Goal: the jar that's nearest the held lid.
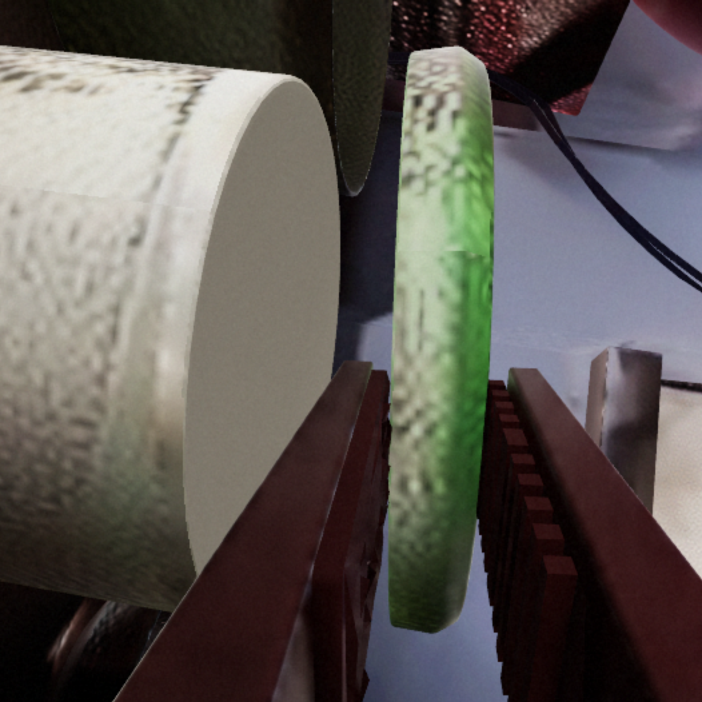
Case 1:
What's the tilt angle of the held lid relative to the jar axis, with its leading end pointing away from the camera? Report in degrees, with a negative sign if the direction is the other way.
-1

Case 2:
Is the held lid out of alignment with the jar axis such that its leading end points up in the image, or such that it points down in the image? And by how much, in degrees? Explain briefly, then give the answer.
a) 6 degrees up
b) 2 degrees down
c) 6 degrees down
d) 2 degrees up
Leading end at x=403, y=356
10 mm back along its center line: x=446, y=358
If it were straight, that would be at x=446, y=362
The difference has a component of 4.4 px up in the image
At about 4.32 px/mm, that's 4.4 / 4.32 = 1.0 mm
Its tail end leans asin(1.0 / 10) = 6° that way, so its leading end points down in the image
Answer: c

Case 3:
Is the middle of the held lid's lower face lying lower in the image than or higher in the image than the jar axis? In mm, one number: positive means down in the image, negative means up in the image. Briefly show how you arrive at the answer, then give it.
Leading end at x=403, y=356, jar at x=291, y=363
Gap along the axis ≈ 24.6 mm
Pushed straight on, it lands at x=299, y=341
Its miss has a component of 22.9 px up in the image
Scale that way ≈ 4.37 px/mm
Offset = 22.9 / 4.37 = 5.2 mm
Answer: -5.2

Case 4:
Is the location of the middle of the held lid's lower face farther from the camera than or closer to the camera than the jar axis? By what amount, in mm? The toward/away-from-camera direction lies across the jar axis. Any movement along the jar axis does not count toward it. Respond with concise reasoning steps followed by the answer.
Leading end at x=403, y=356, jar at x=291, y=363
Gap along the axis ≈ 24.6 mm
Pushed straight on, it lands at x=299, y=341
Its miss has a component of 5.0 px farther from the camera
Scale that way ≈ 1.03 px/mm
Offset = 5.0 / 1.03 = 4.9 mm
Answer: farther, 4.9 mm

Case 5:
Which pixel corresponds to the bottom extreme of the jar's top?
x=263, y=600

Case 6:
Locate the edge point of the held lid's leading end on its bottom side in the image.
x=394, y=602

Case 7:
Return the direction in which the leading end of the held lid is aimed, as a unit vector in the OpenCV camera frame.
[-1.00, -0.04, 0.00]

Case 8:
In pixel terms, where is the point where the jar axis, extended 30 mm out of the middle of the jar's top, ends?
x=422, y=382
